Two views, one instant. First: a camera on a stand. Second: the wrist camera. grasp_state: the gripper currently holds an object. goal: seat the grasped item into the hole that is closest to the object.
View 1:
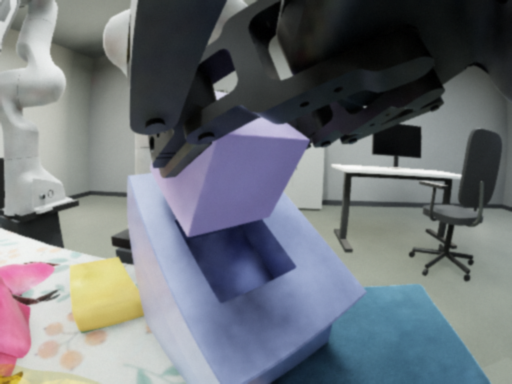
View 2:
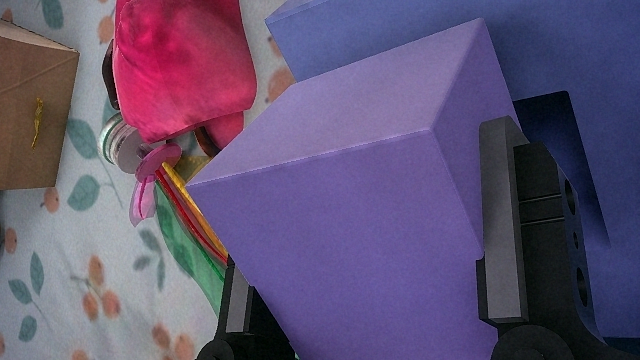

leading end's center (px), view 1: [209, 194]
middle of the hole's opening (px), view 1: [237, 245]
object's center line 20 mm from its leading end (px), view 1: [219, 163]
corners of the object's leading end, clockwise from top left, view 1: [149, 169], [225, 165], [271, 218], [185, 238]
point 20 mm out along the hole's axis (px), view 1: [249, 222]
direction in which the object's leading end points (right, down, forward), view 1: [-0.36, 0.77, 0.52]
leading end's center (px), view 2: [416, 145]
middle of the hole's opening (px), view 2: [491, 189]
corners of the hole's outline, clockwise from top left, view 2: [375, 130], [567, 89], [614, 251], [438, 260]
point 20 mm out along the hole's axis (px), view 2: [476, 236]
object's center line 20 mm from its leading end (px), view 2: [394, 188]
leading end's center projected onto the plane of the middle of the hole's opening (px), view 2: [432, 114]
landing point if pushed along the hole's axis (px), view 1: [203, 212]
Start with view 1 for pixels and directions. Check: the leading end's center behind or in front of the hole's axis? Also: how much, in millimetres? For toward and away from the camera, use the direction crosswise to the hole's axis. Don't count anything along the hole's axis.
14 mm behind
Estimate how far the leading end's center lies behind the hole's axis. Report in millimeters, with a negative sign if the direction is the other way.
14
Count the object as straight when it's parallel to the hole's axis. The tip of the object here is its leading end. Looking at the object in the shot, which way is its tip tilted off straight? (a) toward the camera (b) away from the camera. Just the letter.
a
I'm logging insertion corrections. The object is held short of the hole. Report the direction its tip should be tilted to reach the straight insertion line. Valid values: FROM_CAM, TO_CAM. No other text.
FROM_CAM
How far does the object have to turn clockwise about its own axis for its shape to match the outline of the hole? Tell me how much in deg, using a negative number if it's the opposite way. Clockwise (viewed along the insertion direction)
1
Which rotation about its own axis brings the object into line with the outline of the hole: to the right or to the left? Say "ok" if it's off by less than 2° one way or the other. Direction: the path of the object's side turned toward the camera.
ok
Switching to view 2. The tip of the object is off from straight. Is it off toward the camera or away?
away
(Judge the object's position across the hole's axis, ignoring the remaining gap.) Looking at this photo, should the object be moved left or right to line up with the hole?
It should be moved right.
